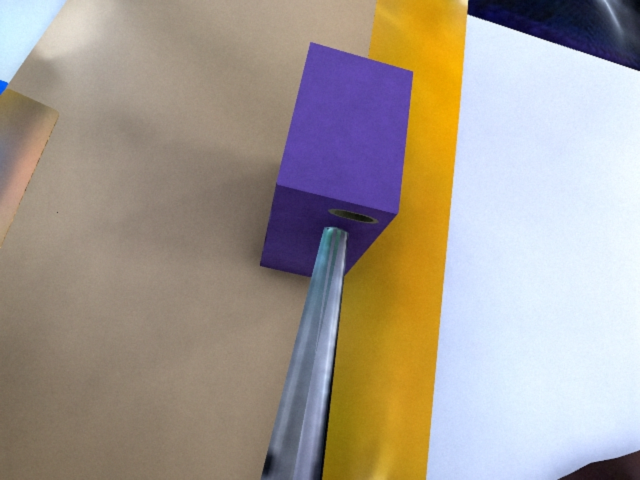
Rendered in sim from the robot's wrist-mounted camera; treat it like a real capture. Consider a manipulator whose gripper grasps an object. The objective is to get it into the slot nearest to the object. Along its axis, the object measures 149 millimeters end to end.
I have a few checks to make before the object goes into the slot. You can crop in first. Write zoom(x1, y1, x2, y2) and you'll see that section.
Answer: zoom(210, 150, 420, 360)
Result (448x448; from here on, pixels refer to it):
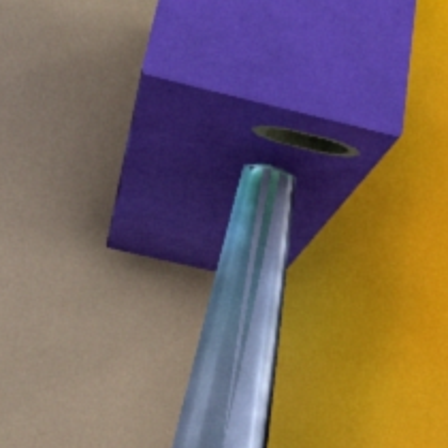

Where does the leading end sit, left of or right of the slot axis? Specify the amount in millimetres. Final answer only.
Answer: left, 4.3 mm

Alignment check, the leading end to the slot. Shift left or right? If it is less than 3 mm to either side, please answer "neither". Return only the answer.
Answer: right

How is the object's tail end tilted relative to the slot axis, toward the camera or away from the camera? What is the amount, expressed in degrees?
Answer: 0°

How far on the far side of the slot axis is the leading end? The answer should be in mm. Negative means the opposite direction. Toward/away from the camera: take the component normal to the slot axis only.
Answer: +6.2
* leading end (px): (270,167)
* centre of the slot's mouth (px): (306,141)
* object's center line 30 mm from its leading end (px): (233,372)
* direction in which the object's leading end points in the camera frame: [0.18, -0.90, 0.40]
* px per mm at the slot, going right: 7.3
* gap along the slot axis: 1.8 mm
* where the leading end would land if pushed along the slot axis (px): (272,156)
